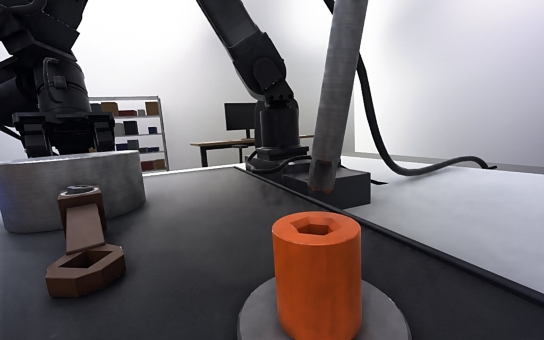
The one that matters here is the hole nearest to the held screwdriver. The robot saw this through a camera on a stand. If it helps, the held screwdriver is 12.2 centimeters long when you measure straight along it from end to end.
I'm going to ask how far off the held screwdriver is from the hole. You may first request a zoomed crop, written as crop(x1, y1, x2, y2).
crop(190, 90, 390, 290)
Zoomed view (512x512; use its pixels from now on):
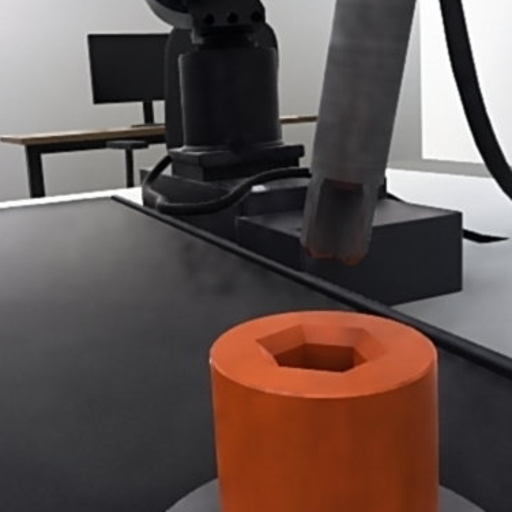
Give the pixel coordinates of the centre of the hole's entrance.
x=319, y=345
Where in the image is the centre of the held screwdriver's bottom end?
x=332, y=255
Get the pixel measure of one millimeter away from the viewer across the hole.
2.9
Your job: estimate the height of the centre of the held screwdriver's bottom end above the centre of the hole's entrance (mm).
12
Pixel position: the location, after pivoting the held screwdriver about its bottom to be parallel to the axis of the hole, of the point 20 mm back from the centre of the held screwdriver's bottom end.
x=326, y=93
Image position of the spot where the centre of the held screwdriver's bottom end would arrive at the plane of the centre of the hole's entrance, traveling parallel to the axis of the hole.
x=336, y=343
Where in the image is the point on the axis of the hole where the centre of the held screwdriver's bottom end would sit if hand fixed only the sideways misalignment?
x=316, y=257
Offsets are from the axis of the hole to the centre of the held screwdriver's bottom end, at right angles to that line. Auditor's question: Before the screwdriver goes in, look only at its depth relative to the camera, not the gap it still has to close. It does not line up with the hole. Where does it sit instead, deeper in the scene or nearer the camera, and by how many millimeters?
Deeper in the scene, 1 mm
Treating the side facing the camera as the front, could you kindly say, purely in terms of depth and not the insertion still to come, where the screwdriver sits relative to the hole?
Behind it
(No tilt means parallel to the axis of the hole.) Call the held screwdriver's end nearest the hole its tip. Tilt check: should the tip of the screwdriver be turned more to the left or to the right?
right
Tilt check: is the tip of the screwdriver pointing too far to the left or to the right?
left
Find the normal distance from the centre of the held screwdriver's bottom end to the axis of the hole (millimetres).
2
